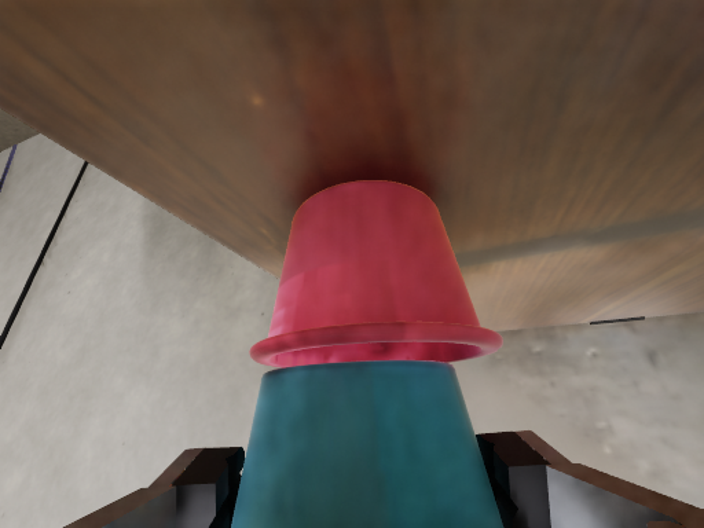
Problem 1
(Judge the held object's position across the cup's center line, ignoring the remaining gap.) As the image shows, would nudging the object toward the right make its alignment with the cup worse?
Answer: No

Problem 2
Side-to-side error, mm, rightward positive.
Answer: -4.9 mm
